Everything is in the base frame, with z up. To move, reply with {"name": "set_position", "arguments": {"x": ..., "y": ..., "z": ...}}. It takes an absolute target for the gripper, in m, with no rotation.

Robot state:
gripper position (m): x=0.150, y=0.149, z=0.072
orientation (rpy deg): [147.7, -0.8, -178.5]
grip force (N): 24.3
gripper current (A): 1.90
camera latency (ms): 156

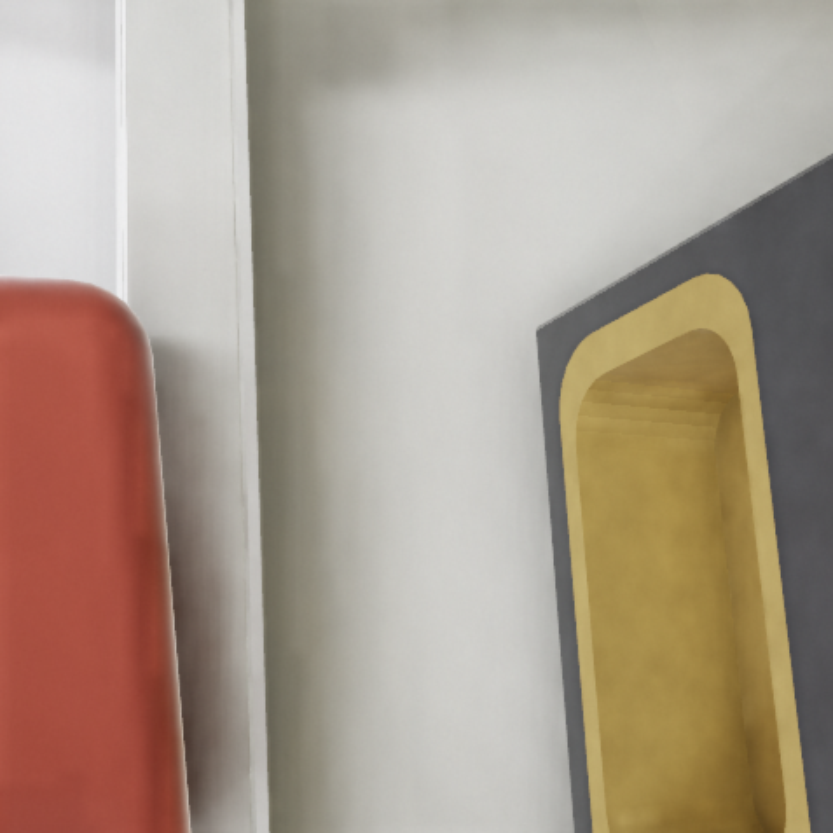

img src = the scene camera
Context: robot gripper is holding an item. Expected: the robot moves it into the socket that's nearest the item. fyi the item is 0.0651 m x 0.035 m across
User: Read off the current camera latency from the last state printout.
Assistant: 156 ms
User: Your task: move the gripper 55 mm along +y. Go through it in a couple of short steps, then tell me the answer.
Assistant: Now at x=0.150, y=0.149, z=0.072
Move by x=0.000, y=0.055, z=0.000
x: 0.150 + 0.000 = 0.150
y: 0.149 + 0.055 = 0.204
z: 0.072 + 0.000 = 0.072
So: {"name": "set_position", "arguments": {"x": 0.150, "y": 0.204, "z": 0.072}}
